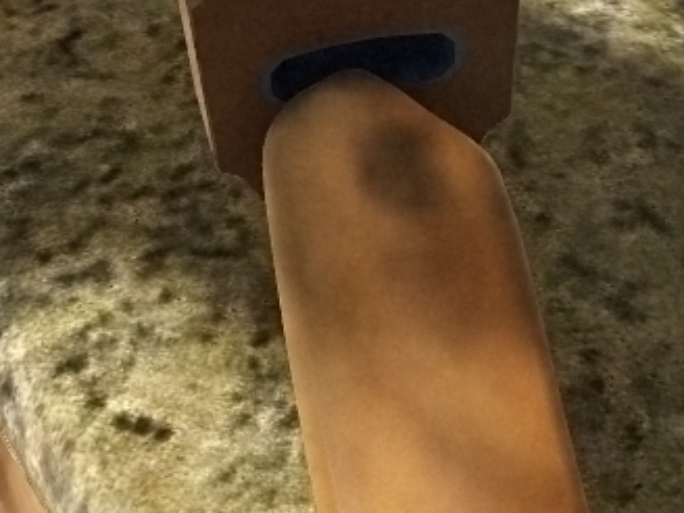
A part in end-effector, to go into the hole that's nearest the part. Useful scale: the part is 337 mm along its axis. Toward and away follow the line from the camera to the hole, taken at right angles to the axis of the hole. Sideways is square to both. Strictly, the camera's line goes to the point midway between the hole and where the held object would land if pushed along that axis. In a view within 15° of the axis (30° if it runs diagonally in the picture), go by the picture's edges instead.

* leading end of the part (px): (347, 93)
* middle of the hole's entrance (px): (364, 67)
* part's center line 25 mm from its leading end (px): (367, 174)
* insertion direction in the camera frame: [-0.25, -0.73, 0.64]
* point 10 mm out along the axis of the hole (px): (379, 100)
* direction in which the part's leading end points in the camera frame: [-0.13, -0.69, 0.71]
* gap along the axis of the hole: 1.3 mm
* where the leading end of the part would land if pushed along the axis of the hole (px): (346, 89)
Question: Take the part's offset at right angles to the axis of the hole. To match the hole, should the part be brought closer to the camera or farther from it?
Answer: Closer
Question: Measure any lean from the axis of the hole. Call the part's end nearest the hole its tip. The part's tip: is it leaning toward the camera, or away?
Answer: away
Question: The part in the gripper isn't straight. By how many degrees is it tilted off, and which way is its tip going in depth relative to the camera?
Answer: 7°, tip away from the camera
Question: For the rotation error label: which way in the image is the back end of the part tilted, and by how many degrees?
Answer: Left, 5°
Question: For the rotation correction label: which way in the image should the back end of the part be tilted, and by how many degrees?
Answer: Right, 5°
